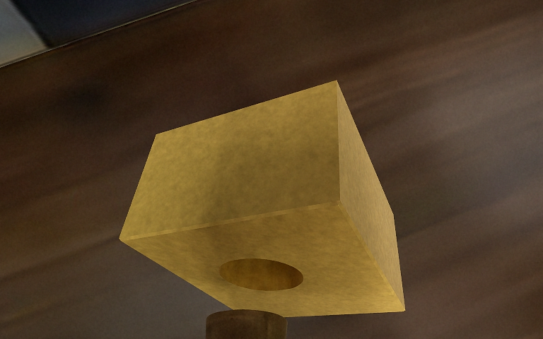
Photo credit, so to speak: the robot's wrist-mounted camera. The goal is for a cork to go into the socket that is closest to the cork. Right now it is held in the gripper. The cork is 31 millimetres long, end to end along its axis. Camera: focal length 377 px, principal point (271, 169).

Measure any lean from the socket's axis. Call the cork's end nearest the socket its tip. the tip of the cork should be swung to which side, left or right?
right
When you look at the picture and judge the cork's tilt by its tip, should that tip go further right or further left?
The tip should go further right.
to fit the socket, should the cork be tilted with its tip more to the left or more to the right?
right
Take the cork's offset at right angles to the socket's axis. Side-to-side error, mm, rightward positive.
-2.4 mm
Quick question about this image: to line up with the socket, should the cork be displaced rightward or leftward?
It should be displaced rightward.
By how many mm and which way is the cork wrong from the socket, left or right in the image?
2.4 mm left
